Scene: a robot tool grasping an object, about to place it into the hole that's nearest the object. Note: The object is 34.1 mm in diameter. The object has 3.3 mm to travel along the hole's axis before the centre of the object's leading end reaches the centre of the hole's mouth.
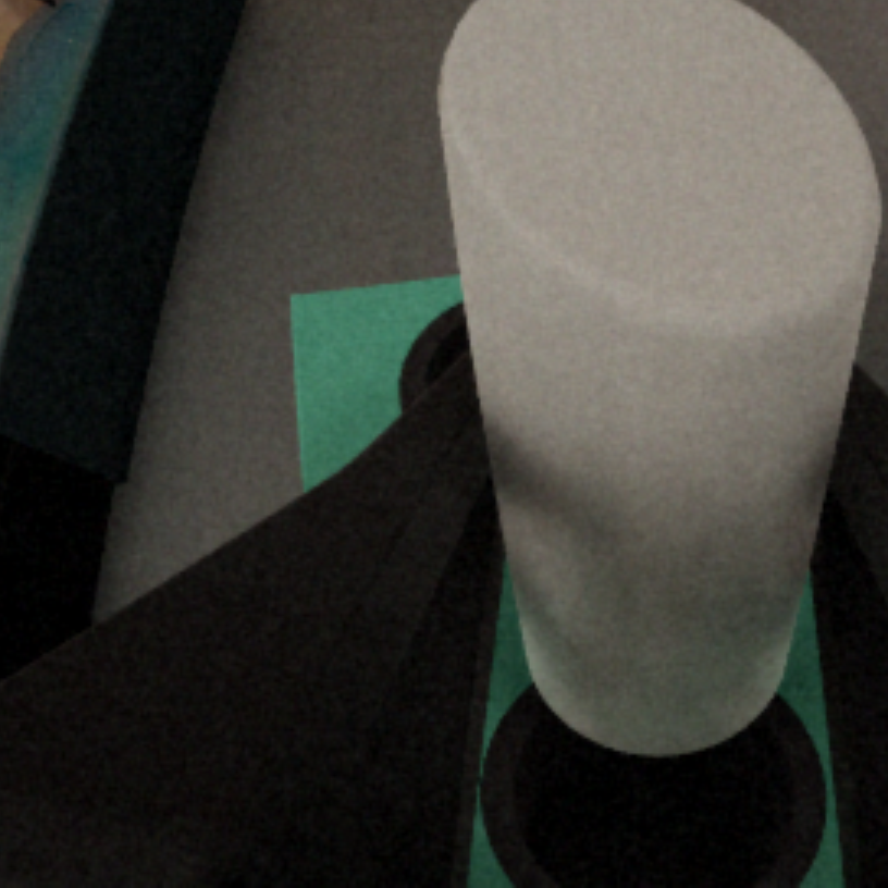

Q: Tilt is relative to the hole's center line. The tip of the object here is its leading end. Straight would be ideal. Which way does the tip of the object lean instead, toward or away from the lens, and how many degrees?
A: Toward the lens, 2°
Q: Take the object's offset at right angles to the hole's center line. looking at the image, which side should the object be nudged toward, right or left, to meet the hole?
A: right
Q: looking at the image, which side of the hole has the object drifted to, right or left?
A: left
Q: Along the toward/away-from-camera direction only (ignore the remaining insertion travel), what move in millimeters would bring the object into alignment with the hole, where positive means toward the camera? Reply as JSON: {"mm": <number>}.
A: {"mm": 19.8}
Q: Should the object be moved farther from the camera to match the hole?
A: No
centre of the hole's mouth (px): [655, 791]
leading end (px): [656, 643]
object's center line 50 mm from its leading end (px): [661, 407]
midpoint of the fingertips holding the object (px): [659, 388]
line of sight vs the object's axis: 27 degrees
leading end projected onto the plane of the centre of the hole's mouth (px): [655, 652]
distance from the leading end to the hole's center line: 20.1 mm
